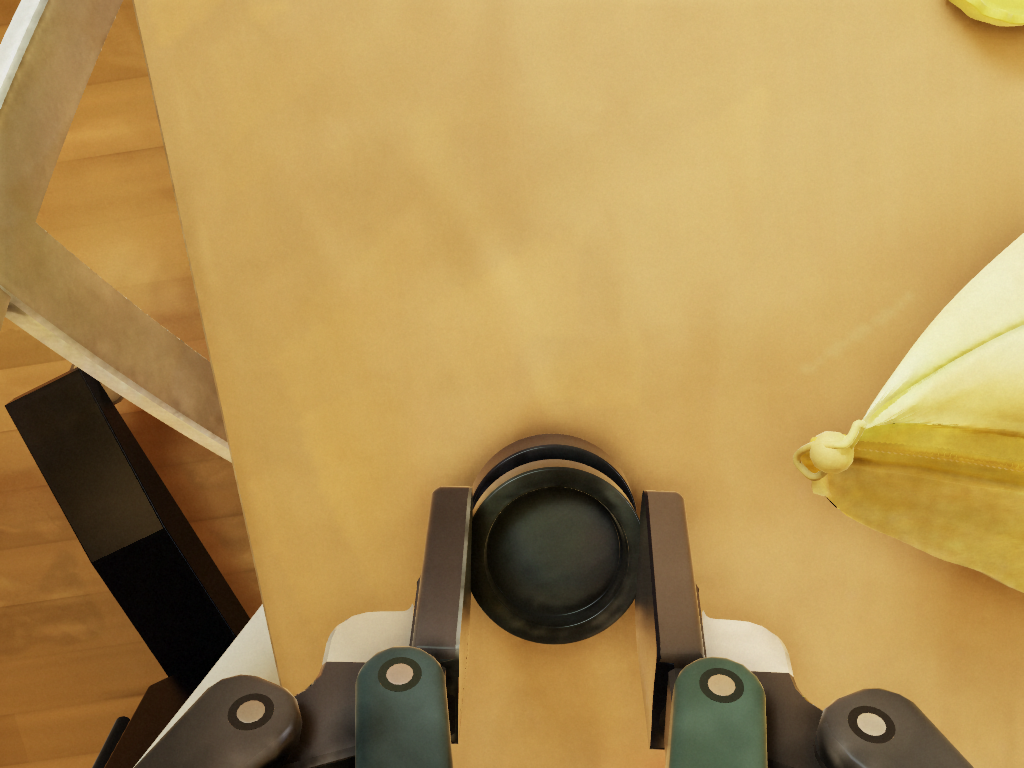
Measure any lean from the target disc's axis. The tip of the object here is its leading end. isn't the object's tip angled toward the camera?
no
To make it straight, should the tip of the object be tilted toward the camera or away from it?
The tip should be tilted 8° toward the camera.
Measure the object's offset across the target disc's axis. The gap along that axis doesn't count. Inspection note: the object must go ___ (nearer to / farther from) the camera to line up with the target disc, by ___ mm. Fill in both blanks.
Nearer to, 1 mm
